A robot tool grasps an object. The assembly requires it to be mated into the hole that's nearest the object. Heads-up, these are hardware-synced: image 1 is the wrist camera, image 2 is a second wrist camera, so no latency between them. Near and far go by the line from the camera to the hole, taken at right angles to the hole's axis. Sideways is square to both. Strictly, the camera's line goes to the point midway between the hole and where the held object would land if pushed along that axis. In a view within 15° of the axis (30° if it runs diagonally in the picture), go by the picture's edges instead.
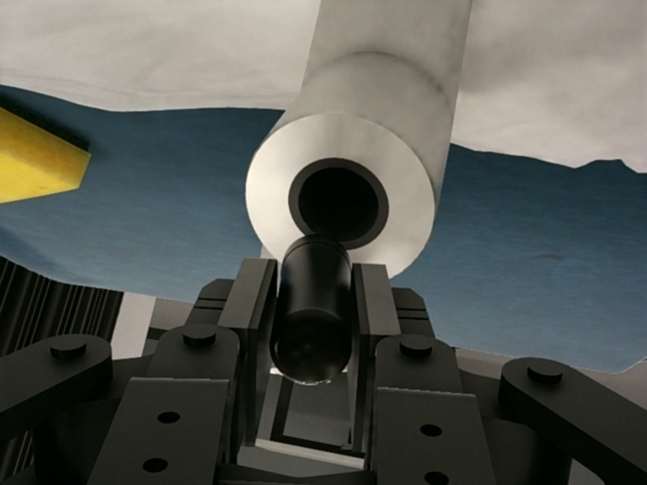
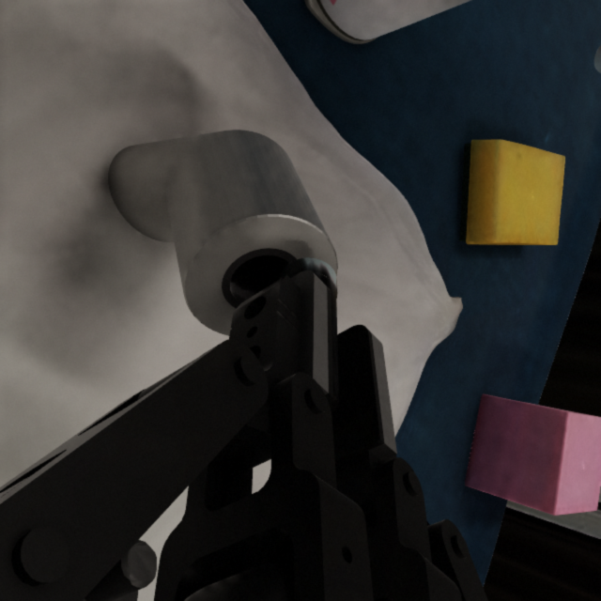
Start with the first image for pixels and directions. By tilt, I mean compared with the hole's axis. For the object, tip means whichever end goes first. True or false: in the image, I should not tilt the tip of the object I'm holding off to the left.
True
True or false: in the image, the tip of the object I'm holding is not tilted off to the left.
False
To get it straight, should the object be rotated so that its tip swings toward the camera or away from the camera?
Toward the camera
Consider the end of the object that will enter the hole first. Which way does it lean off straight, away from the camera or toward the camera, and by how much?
Away from the camera, 14°
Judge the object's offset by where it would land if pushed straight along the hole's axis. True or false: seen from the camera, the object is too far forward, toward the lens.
False
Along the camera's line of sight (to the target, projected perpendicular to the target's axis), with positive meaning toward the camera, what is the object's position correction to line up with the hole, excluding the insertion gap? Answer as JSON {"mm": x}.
{"mm": 12.4}
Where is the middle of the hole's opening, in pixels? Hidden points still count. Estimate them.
(337, 205)
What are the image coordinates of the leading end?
(316, 266)
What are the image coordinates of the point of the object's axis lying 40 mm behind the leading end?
(311, 340)
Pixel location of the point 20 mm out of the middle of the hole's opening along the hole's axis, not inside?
(319, 246)
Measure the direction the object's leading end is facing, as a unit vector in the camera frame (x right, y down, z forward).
[0.02, -0.31, 0.95]
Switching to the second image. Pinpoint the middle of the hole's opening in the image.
(262, 281)
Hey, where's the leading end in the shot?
(308, 280)
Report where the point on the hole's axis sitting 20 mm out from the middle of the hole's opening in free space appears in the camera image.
(278, 328)
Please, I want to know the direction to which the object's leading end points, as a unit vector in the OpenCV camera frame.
[0.02, -0.65, 0.76]
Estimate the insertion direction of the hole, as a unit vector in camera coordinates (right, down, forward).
[-0.25, -0.65, 0.72]
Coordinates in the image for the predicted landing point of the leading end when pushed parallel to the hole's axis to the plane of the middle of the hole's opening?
(300, 261)
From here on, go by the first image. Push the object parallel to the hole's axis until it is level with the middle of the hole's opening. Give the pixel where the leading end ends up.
(324, 248)
